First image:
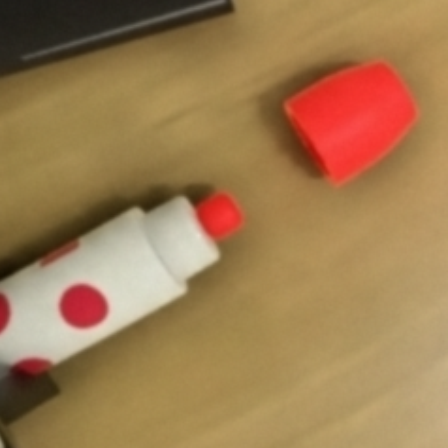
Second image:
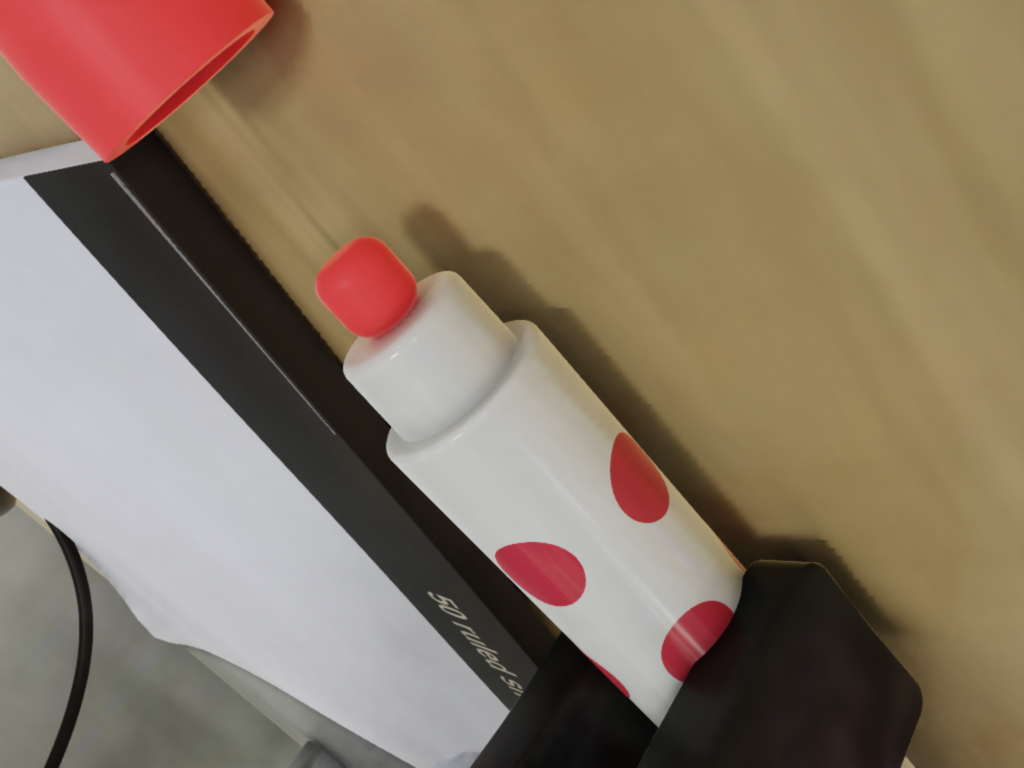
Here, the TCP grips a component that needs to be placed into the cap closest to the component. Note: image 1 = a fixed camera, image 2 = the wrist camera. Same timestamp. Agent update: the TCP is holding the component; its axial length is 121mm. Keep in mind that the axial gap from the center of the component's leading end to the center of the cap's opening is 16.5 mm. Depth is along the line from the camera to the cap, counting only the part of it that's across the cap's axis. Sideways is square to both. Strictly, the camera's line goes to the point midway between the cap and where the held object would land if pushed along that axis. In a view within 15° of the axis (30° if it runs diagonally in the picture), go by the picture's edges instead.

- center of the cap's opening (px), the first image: (309, 144)
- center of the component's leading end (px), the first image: (236, 205)
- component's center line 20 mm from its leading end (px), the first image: (137, 262)
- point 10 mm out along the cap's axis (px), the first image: (261, 174)
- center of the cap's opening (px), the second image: (190, 87)
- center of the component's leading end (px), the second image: (337, 255)
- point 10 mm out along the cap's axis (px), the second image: (282, 187)
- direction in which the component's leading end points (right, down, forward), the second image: [-0.62, -0.70, -0.35]
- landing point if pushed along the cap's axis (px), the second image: (183, 90)
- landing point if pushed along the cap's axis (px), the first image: (318, 156)
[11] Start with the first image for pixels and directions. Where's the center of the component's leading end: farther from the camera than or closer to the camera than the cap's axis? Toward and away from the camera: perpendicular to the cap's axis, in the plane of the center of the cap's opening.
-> closer
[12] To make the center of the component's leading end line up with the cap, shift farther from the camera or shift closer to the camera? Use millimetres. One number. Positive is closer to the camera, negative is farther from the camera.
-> -2
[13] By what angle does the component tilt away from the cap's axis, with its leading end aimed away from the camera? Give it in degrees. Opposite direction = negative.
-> 0
